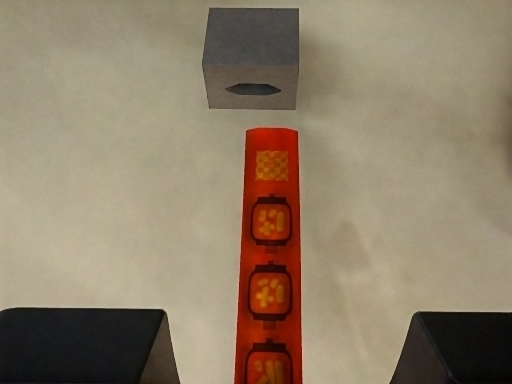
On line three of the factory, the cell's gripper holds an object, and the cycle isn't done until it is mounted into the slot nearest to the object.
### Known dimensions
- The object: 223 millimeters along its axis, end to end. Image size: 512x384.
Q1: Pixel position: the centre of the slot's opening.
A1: [253, 89]
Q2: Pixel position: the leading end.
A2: [271, 130]
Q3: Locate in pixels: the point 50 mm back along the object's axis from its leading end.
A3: [270, 240]
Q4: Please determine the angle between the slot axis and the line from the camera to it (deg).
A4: 48°
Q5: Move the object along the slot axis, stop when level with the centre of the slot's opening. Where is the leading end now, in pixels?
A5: [272, 101]
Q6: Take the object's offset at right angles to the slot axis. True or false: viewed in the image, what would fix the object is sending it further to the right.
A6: False
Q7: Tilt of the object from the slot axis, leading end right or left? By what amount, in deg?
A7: left, 1°
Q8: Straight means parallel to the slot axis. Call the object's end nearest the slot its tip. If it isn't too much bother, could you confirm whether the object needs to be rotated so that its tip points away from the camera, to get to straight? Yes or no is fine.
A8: Yes
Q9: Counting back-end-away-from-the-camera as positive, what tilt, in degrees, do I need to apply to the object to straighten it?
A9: -3 degrees
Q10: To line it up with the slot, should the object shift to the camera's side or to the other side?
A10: the camera's side
